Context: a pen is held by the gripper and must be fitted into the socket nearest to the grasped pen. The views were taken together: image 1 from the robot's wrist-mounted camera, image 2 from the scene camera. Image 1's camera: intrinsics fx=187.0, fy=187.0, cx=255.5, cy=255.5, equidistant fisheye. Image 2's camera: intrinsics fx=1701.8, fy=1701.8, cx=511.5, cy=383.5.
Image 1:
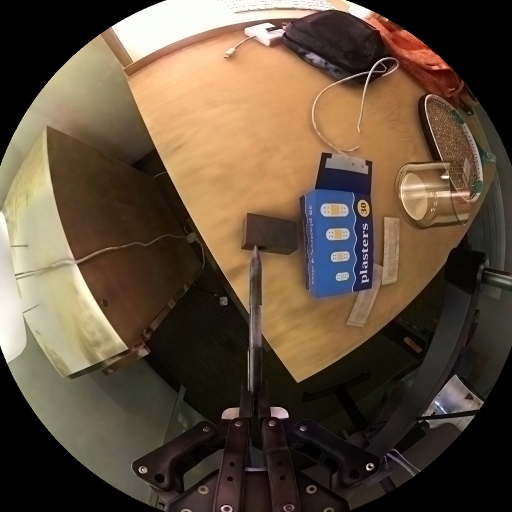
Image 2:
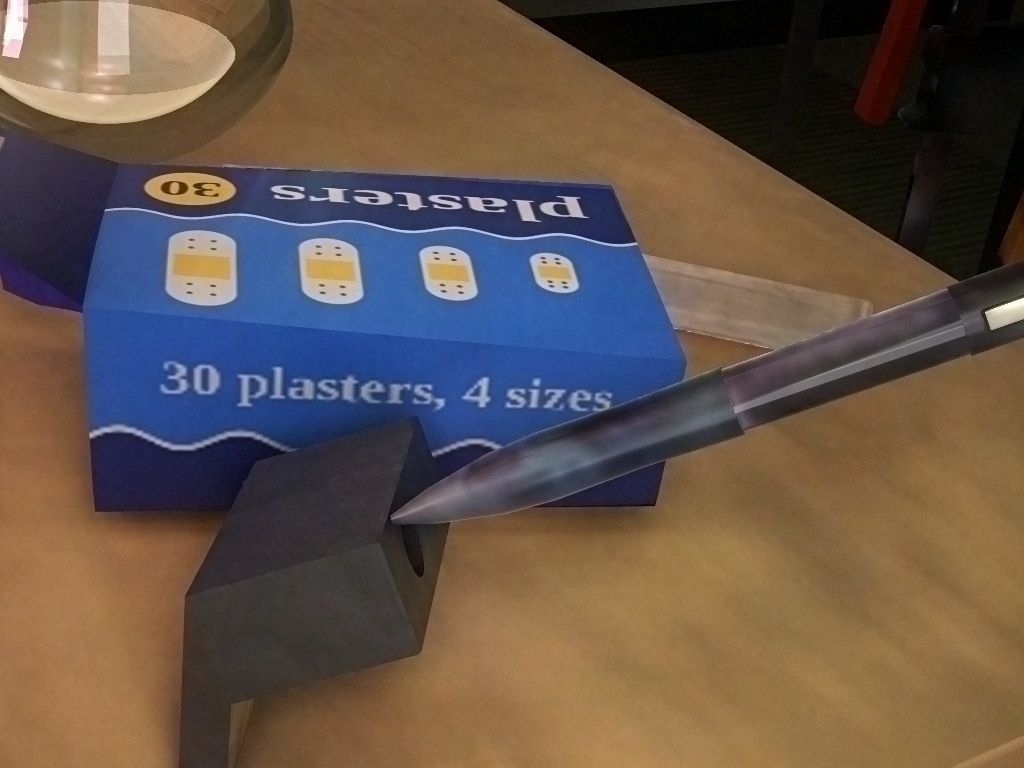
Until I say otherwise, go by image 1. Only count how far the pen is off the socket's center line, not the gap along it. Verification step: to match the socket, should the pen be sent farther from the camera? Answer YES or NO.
YES
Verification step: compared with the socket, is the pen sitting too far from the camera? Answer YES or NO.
NO
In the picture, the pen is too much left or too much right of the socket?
Too much left
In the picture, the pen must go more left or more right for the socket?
More right
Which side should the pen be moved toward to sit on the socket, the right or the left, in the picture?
right
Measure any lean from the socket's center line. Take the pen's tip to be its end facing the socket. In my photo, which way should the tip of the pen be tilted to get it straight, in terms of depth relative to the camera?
Toward the camera
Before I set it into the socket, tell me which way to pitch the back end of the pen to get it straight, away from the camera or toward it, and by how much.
Away from the camera by 4°
